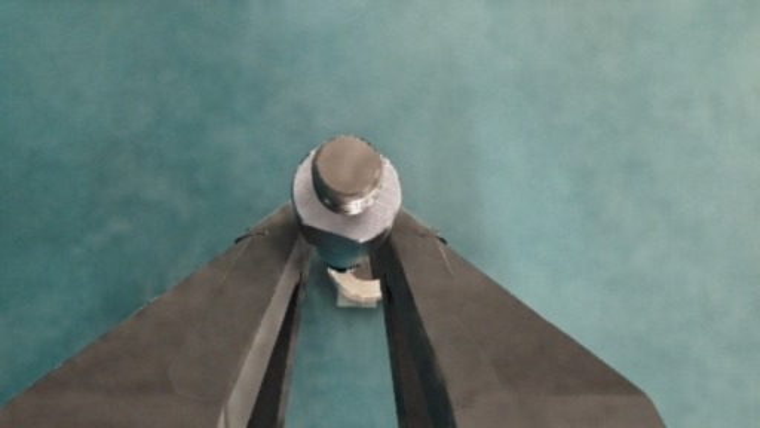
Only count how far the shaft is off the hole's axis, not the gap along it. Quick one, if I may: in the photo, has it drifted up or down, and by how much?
Down, 1.9 mm
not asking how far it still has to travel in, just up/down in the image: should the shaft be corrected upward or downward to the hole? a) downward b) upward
b
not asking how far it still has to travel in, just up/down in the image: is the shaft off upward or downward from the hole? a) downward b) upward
a
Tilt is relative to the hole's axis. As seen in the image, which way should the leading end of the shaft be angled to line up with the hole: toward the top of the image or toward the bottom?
bottom
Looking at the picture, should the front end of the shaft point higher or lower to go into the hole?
lower
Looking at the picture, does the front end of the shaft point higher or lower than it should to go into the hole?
higher
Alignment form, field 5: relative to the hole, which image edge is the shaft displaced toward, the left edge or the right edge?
Left edge
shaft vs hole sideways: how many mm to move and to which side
7.8 mm, right
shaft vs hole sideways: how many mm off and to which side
7.8 mm, left
